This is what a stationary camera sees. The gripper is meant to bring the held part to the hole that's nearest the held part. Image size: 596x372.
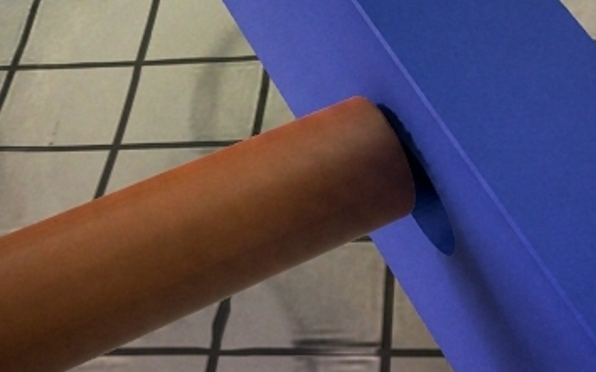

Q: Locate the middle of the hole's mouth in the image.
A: (417, 193)

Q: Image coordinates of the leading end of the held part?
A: (384, 154)

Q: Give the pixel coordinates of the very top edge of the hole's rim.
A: (384, 131)

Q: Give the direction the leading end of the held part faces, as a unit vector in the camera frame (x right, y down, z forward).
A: [0.87, -0.36, 0.35]

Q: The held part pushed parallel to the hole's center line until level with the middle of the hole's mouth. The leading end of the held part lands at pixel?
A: (397, 147)

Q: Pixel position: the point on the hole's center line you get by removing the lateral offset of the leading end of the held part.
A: (404, 200)

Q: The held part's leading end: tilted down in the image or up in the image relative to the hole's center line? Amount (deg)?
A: Down, 4°

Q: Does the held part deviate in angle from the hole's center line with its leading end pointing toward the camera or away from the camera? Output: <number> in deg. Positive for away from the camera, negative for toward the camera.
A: +5

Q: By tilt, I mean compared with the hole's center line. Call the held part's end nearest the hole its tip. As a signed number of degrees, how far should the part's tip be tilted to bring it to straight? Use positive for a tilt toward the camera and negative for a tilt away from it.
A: +5°

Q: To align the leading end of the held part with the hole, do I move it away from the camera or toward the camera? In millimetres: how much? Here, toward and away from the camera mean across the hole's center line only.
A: Away, 3.5 mm

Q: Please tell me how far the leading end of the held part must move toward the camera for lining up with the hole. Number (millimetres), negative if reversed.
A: -3.5
